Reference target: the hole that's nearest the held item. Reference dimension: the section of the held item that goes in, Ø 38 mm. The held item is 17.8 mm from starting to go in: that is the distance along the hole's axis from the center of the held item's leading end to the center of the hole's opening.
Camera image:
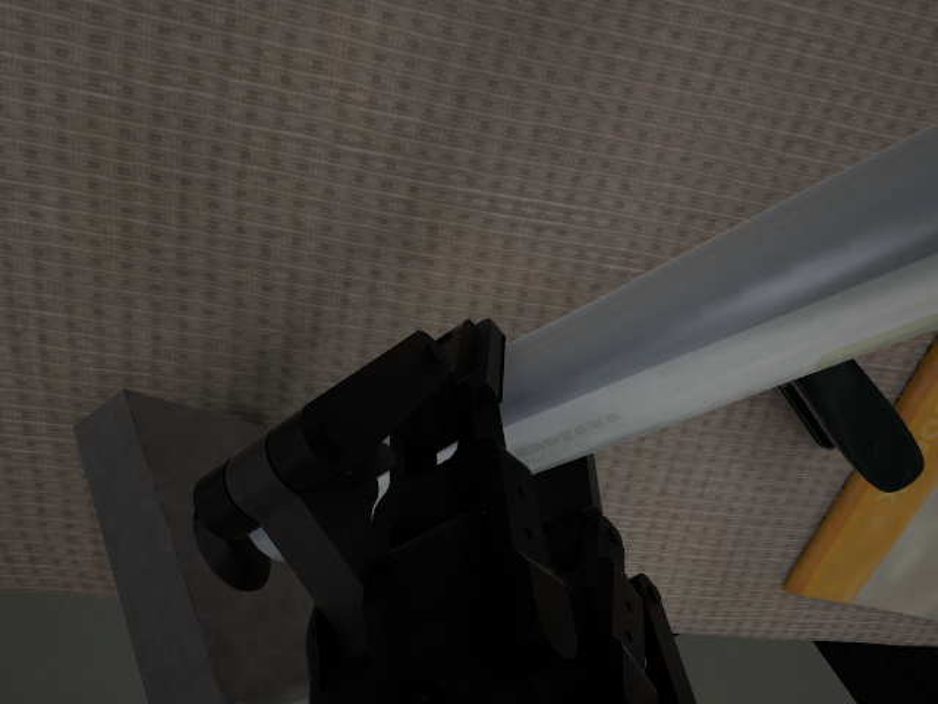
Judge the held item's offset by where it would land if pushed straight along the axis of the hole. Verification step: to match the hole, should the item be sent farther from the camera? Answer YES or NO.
NO
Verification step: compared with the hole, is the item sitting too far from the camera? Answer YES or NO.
YES
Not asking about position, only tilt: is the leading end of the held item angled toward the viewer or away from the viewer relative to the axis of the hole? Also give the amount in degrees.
away, 24 degrees
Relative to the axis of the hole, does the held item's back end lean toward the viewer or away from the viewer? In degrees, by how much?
toward, 24 degrees
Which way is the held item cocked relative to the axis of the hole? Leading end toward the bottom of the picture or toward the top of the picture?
up
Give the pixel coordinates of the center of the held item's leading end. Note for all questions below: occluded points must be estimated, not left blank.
(283,512)
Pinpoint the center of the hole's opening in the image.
(233,542)
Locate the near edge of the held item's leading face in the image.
(245,534)
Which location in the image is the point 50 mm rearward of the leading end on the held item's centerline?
(371,474)
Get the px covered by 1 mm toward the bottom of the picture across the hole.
2.7
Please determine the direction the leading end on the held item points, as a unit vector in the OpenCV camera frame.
[-0.75, 0.39, 0.54]
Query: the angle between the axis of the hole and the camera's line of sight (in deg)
57 degrees
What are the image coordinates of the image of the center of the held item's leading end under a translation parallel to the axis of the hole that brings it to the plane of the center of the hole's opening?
(248,536)
